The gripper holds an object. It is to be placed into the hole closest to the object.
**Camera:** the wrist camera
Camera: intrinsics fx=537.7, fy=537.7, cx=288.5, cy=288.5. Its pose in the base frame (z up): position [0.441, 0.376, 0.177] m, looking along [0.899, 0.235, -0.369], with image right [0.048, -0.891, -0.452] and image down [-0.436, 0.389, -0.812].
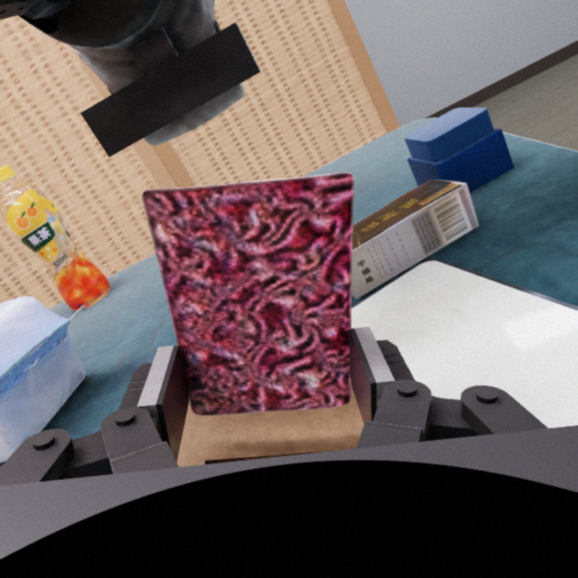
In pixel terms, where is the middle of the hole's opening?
[291, 461]
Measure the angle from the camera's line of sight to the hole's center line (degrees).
38
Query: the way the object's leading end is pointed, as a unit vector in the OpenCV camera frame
[0.06, 0.82, 0.58]
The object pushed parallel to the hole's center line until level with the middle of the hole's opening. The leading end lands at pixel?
[273, 431]
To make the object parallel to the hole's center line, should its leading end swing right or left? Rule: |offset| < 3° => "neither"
neither
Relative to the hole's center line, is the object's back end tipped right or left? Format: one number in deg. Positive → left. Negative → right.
+1
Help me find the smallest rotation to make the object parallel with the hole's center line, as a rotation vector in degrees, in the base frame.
[1, 1, 1]
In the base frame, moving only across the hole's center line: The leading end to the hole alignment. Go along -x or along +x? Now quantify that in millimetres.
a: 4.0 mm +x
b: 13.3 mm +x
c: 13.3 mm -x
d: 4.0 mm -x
c
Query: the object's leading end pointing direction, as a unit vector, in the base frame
[0.16, 0.40, -0.90]
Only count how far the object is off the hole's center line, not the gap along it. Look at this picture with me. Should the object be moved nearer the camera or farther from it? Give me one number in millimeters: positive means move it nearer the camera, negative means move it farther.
+14.2 mm
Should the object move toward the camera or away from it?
toward
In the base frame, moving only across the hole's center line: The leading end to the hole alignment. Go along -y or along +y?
-y
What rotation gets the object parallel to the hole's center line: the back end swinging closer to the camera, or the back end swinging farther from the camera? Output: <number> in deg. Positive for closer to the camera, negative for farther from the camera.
-1
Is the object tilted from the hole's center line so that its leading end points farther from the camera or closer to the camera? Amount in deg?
1° farther
